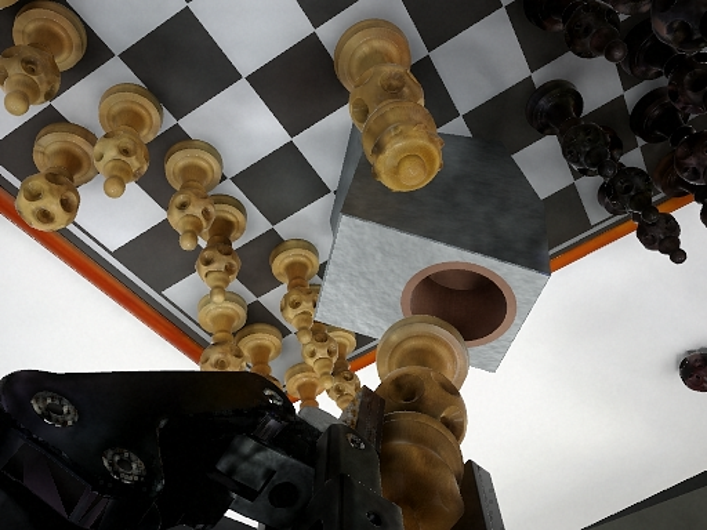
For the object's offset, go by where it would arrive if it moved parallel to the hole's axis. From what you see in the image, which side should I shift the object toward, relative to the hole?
The right
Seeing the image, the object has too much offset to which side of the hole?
The left
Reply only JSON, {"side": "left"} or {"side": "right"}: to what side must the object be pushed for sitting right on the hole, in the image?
{"side": "right"}
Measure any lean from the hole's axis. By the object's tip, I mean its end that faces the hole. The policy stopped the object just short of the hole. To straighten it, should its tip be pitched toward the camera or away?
Its tip should be pitched toward the camera.
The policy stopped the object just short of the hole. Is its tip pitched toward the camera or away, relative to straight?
Its tip is pitched away from the camera.
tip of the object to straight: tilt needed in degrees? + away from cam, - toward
-25°
